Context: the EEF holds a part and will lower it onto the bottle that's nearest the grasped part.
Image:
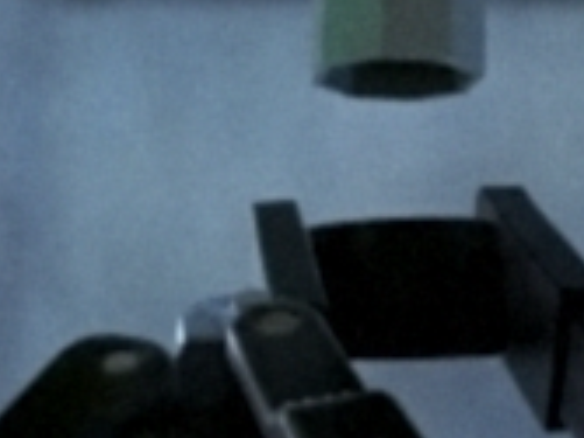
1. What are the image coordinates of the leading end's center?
(396, 225)
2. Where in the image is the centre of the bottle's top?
(395, 80)
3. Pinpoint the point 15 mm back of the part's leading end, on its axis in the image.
(401, 325)
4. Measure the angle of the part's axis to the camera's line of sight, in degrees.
85
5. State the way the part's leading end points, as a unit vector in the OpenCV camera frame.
[-0.03, -0.99, 0.13]
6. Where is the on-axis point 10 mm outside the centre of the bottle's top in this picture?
(395, 146)
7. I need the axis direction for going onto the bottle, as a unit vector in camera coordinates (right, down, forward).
[0.04, -0.98, 0.17]
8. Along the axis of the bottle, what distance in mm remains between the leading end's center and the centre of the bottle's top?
21 mm
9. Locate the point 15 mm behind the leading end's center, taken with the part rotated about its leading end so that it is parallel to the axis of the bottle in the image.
(395, 325)
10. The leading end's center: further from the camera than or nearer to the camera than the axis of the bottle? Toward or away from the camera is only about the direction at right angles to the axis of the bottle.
further
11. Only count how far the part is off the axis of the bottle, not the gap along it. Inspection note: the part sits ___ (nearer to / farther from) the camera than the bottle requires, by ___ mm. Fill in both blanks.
Farther from, 8 mm
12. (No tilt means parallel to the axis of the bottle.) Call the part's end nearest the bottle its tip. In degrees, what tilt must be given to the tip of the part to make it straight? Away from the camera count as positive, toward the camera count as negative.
+3°
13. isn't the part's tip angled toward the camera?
yes
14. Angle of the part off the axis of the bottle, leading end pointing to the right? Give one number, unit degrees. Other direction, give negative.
-4
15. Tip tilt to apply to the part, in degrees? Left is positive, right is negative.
-4°
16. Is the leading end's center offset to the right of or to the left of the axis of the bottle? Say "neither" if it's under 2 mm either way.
neither
